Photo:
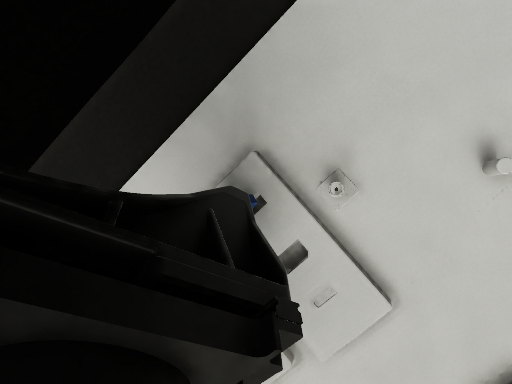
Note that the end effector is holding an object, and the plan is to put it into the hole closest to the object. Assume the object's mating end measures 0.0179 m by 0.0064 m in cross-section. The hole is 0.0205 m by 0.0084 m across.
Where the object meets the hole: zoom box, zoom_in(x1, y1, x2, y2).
zoom_in(210, 160, 310, 260)
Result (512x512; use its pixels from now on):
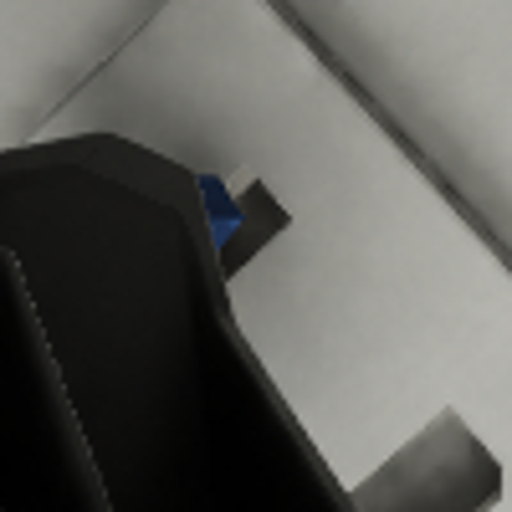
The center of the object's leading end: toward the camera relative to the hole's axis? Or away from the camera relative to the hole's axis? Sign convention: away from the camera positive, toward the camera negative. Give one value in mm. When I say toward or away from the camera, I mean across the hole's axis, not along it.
0
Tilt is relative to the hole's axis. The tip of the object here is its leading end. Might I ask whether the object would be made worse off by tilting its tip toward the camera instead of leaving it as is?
Yes
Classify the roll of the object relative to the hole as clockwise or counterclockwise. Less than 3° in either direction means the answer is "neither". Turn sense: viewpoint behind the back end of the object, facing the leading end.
neither
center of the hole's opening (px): (206, 250)
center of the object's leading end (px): (190, 248)
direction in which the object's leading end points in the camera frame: [0.70, 0.02, 0.71]
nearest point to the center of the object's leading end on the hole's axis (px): (193, 252)
